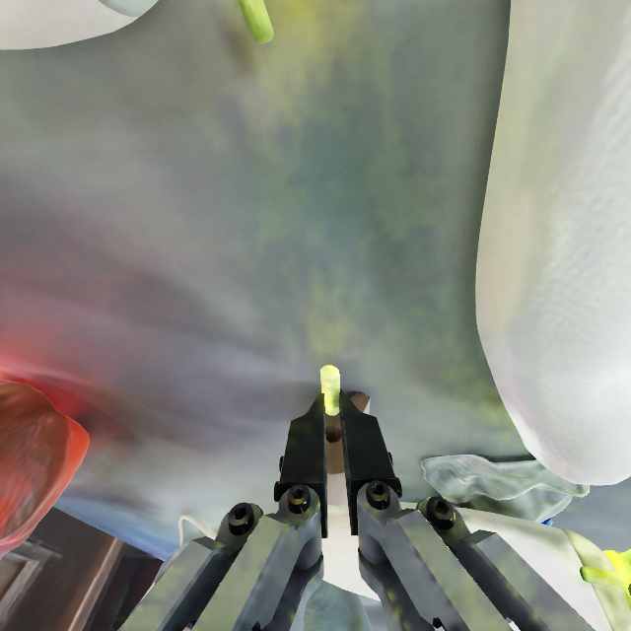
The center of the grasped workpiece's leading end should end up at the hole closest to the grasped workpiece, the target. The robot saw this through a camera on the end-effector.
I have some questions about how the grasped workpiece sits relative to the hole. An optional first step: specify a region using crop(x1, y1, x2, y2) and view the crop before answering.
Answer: crop(280, 370, 380, 470)
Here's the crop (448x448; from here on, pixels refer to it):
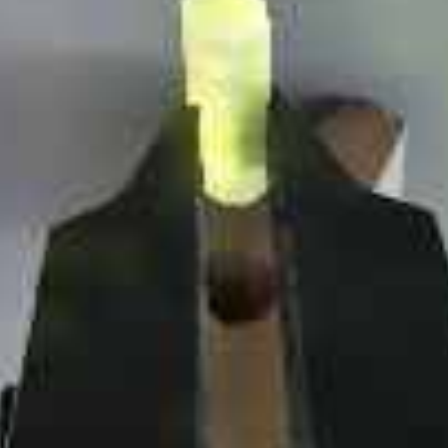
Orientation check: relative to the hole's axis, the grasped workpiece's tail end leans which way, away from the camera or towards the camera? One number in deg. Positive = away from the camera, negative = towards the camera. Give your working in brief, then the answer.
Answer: If it were straight, the grasped workpiece would be seen about 35° from end-on
It's seen about 35° from end-on
Its tail end leans 35 - 35 = 0°
Final answer: 0
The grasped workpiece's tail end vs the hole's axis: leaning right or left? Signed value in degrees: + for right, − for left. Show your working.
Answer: Leading end at (234, 180)
20 mm back along its center line: (228, 63)
If it were straight, that would be at (229, 65)
The difference has a component of 0.4 px left
At about 9.67 px/mm, that's 0.4 / 9.67 = 0.0 mm
Its tail end leans asin(0.0 / 20) = 0° that way
Final answer: 0
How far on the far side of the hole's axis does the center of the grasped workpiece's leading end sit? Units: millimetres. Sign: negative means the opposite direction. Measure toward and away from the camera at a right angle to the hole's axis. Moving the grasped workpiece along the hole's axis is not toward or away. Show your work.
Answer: Leading end at (234, 180), hole at (236, 285)
Gap along the axis ≈ 19.0 mm
Pushed straight in, it lands at (238, 273)
Its miss has a component of 12.2 px away from the camera
Scale that way ≈ 7.68 px/mm
Offset = 12.2 / 7.68 = 1.6 mm
Final answer: 1.6
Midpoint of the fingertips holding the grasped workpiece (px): (231, 95)
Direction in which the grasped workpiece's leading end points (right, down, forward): [0.07, 0.82, 0.57]
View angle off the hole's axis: 30°
